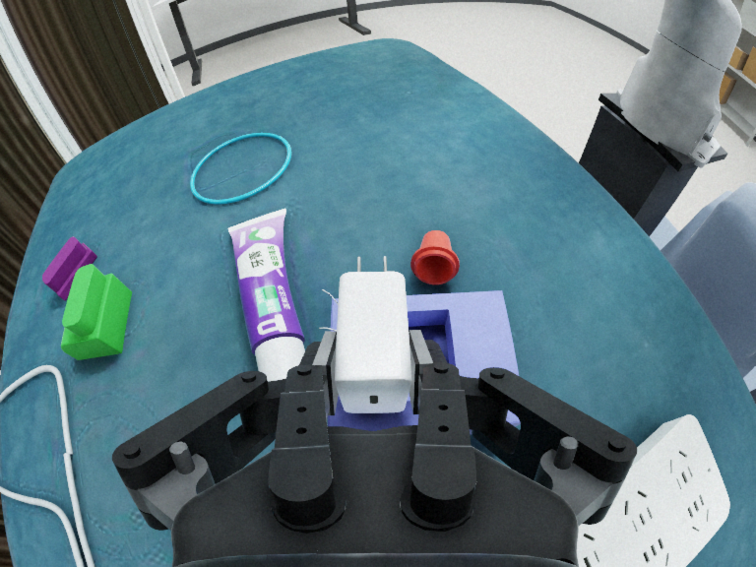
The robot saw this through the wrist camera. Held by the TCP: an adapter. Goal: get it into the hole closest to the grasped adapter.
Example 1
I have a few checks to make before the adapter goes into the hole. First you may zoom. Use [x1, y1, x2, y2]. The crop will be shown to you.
[250, 220, 510, 480]
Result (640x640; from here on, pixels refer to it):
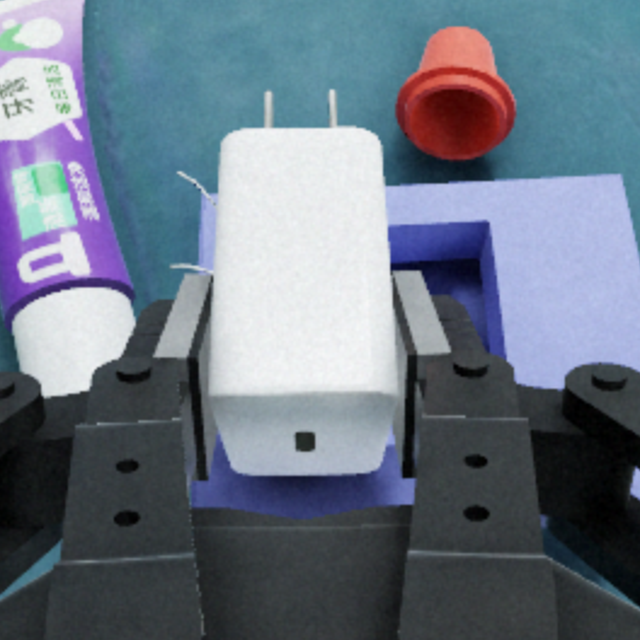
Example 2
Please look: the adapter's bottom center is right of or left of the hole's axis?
Left
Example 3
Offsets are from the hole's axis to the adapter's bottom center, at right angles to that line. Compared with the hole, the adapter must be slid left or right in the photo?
Right
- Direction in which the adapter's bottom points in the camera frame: [0.00, 0.59, 0.81]
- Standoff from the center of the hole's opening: 4.8 mm
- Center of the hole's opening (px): (433, 328)
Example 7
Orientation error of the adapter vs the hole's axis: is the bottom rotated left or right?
Left
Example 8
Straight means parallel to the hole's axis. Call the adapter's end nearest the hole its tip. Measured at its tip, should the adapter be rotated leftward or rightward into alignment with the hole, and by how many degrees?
Rightward, 3.0°
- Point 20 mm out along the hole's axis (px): (440, 294)
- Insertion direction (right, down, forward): [0.06, 0.52, 0.85]
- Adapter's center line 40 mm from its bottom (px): (302, 275)
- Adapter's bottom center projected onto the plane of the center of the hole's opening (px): (306, 369)
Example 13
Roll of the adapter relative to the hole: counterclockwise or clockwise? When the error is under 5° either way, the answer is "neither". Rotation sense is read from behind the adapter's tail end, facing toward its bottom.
neither
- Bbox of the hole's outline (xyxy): [357, 220, 514, 446]
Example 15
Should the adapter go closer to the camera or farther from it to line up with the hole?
Farther
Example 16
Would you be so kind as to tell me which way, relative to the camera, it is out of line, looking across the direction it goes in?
Toward the camera
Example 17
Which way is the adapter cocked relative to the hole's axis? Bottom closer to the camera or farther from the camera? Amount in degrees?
Closer, 4.7°
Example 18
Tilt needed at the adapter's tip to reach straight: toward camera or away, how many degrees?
Away, 4.7°
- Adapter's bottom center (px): (304, 362)
